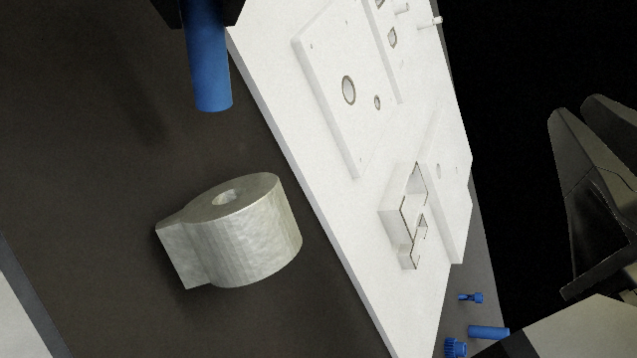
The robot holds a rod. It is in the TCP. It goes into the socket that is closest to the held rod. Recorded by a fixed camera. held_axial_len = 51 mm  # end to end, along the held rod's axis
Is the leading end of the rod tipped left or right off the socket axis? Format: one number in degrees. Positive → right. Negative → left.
-14

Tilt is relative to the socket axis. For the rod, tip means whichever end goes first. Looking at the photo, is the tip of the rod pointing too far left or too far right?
It's pointing too far left.

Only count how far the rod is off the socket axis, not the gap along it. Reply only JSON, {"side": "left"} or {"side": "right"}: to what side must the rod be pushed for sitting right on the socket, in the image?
{"side": "left"}

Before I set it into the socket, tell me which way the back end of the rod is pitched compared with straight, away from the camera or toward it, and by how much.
Toward the camera by 17°

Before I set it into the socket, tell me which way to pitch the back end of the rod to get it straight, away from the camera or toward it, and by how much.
Away from the camera by 17°
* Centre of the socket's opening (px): [228, 195]
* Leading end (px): [214, 107]
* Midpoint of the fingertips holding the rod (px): [205, 17]
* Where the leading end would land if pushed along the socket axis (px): [248, 188]
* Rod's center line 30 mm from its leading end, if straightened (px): [183, 32]
